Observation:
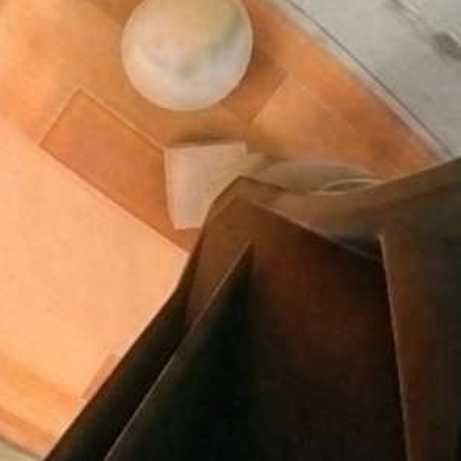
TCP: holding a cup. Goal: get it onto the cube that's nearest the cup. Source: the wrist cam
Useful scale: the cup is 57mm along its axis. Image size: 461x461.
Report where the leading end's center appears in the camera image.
[261, 215]
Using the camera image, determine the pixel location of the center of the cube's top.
[209, 186]
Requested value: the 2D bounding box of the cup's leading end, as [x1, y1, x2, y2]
[199, 152, 318, 273]
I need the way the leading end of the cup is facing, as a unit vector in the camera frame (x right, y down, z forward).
[-0.37, -0.20, 0.91]
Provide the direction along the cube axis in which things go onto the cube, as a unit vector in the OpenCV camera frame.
[-0.32, -0.12, 0.94]
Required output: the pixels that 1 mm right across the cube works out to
2.8
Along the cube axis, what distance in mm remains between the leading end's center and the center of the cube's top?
Can't tell exactly when looking along the axis: probably 11 to 28 mm. A side view would settle it.
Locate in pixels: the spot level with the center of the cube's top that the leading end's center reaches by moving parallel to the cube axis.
[246, 204]
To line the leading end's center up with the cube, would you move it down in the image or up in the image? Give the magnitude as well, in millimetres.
Up, 7.5 mm
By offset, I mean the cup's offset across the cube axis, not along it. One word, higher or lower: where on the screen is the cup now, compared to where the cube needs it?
lower
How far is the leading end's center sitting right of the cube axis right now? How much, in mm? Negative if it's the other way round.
13.5
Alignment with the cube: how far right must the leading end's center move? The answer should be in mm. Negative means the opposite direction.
-13.5
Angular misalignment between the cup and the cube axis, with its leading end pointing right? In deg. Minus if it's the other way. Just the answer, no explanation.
-3.0
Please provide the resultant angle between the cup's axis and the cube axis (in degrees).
5.2°
